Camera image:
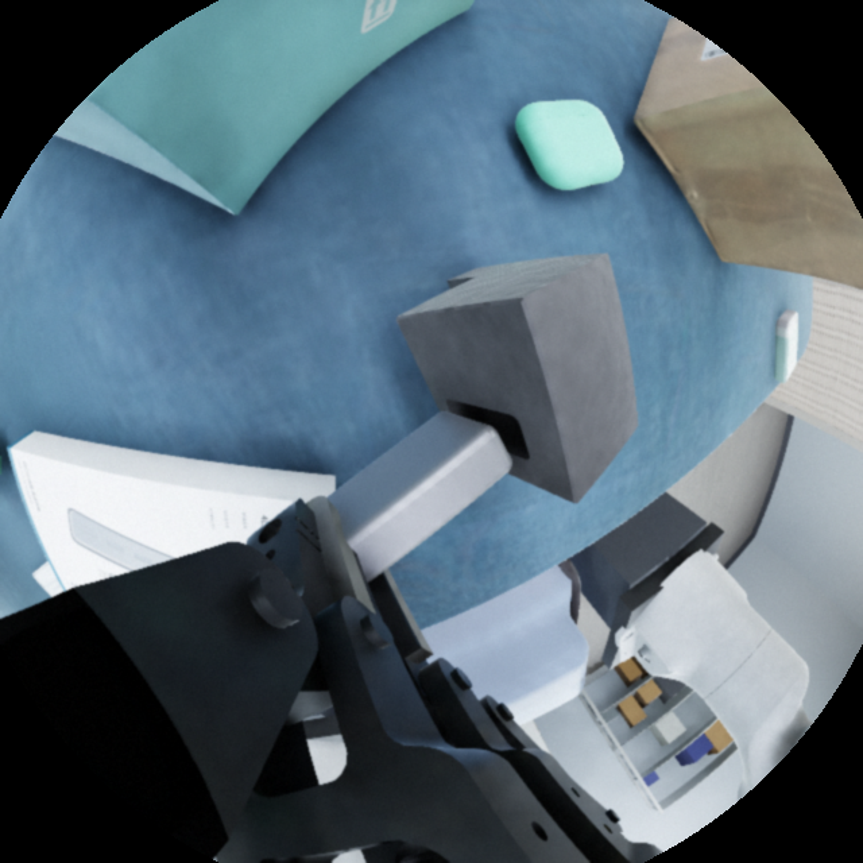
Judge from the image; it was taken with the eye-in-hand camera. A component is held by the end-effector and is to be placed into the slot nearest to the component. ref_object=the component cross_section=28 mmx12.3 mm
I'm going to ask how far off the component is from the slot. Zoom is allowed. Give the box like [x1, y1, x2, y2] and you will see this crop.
[280, 330, 580, 630]
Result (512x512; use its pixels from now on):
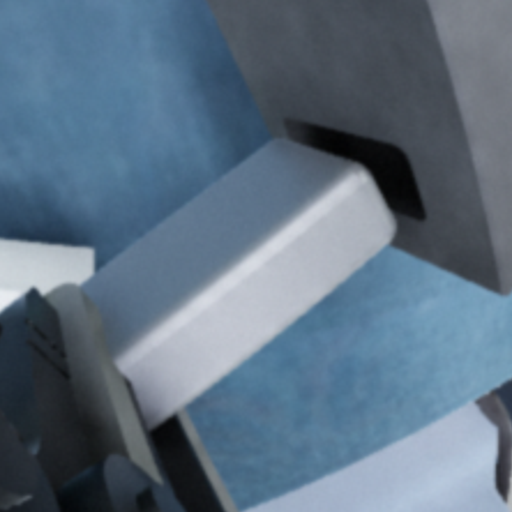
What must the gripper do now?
Tilt the component's rear end 8° toward the viewer, pivoting on its leading end. Turn it 7° clockwise, as seen from its rear end. Then slide it straight in.
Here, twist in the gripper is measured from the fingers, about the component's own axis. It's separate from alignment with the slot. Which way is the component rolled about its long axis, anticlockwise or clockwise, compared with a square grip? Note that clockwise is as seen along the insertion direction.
Anticlockwise
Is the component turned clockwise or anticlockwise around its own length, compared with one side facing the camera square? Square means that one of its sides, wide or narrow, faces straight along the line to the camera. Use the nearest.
Clockwise
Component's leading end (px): x=335, y=176
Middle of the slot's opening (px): x=348, y=165
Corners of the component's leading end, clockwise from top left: x=278, y=132, x=369, y=160, x=406, y=232, x=312, y=188
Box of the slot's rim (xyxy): [280, 115, 429, 224]
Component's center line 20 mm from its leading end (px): x=229, y=260
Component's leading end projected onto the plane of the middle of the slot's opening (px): x=349, y=165
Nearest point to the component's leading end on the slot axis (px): x=335, y=176
